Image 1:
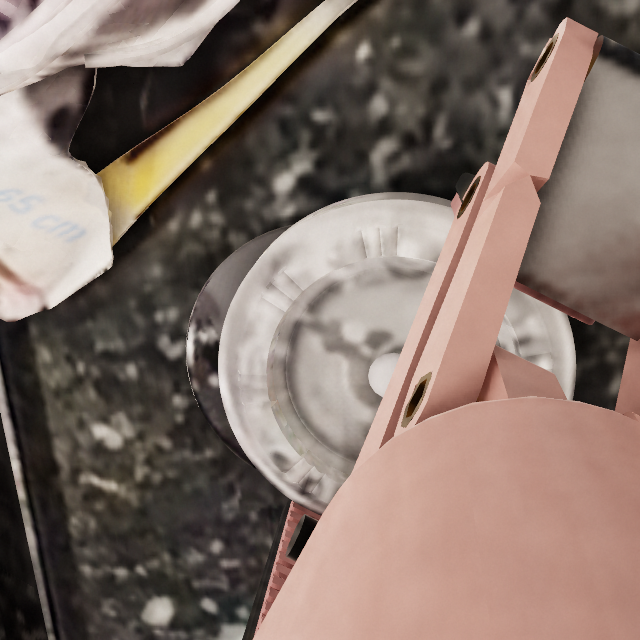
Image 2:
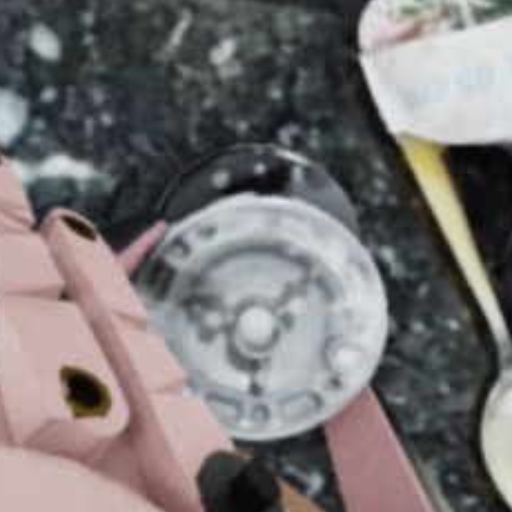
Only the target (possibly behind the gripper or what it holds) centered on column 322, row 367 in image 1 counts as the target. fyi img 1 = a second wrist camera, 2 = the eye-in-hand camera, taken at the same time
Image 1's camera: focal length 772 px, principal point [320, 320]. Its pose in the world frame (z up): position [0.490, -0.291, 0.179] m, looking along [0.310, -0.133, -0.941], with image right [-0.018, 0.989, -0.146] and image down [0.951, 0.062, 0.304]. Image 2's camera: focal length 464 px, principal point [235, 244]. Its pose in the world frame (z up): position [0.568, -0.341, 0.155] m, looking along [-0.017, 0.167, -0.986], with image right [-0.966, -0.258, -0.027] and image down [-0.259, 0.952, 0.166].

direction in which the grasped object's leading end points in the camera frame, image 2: [0.03, -0.22, 0.98]
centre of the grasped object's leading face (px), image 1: [393, 359]

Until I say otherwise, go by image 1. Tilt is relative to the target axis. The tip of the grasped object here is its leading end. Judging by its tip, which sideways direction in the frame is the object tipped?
Left
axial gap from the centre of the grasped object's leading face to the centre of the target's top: 5 mm

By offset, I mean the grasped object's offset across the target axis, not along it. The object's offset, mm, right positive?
16 mm
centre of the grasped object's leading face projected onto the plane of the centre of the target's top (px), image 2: [255, 307]
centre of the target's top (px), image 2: [254, 253]
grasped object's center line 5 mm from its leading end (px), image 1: [393, 366]
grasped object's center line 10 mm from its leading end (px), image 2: [256, 323]
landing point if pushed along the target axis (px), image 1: [394, 352]

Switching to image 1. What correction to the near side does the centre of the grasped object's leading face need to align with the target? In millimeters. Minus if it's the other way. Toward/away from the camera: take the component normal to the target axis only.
-9

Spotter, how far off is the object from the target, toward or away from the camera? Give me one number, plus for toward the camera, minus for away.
+9 mm
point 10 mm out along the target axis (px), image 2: [254, 260]
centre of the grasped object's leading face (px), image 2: [255, 311]

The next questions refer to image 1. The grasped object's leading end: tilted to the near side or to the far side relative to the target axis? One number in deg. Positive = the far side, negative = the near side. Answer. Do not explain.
1
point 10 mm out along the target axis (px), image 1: [315, 383]

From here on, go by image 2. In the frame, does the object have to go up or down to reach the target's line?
It has to go up in the frame.

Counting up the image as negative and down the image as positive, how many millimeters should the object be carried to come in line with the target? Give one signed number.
-18 mm
